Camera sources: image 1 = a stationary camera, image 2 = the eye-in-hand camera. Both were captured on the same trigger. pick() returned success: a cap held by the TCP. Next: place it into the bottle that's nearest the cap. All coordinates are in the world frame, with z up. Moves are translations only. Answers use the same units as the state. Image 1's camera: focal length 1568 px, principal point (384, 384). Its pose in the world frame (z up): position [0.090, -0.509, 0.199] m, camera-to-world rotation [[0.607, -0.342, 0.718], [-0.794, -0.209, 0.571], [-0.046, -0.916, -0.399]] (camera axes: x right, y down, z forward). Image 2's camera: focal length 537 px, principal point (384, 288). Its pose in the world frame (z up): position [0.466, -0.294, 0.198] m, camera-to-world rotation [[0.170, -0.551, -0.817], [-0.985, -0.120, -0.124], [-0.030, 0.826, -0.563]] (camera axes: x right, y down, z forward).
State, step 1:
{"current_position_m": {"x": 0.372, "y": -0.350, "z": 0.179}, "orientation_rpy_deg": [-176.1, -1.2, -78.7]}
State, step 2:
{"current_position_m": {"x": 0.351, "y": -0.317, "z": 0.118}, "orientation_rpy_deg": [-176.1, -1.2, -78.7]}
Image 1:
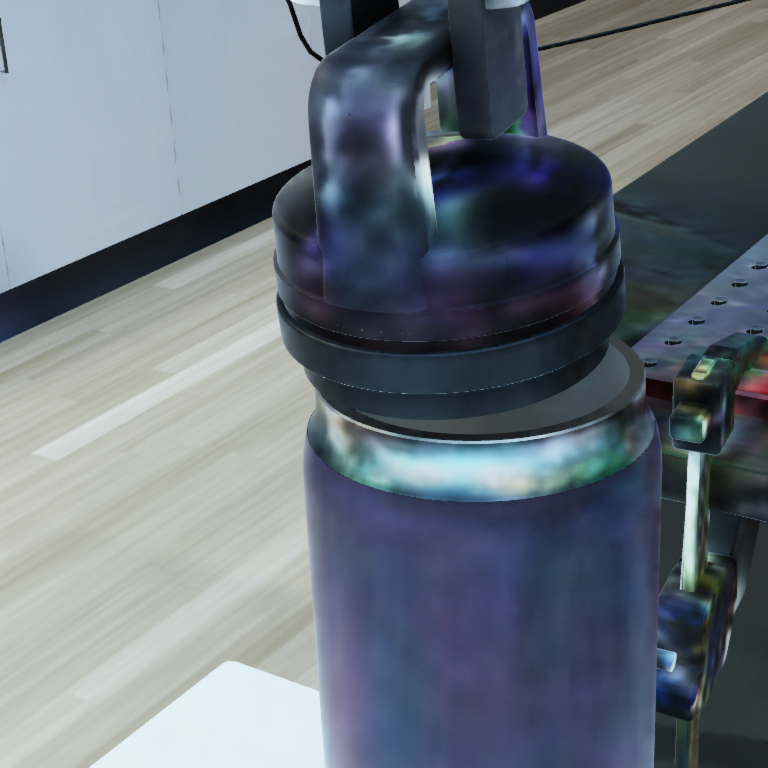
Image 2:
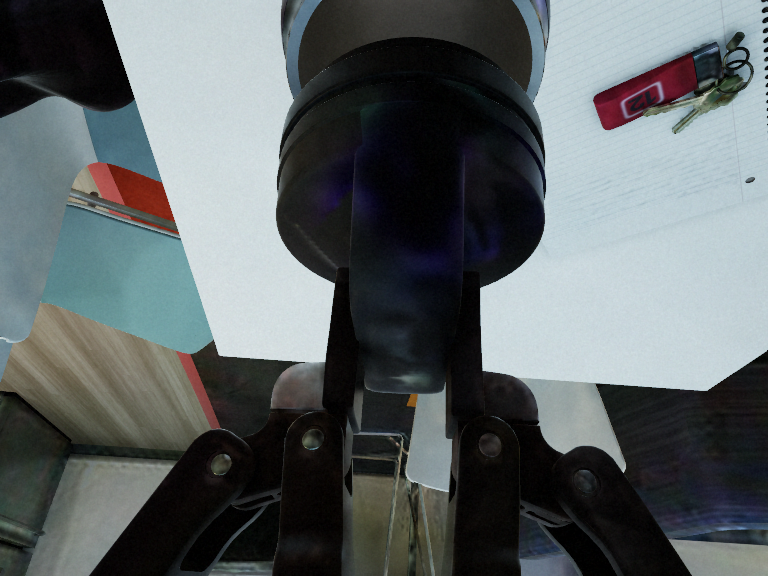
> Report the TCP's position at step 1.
{"x": 0.372, "y": -0.350, "z": 0.179}
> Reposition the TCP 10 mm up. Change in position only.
{"x": 0.000, "y": 0.000, "z": 0.010}
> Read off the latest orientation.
[-176.1, -1.2, -78.7]
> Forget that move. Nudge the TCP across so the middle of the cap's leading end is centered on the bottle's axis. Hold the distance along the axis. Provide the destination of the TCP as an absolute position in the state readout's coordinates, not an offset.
{"x": 0.363, "y": -0.315, "z": 0.118}
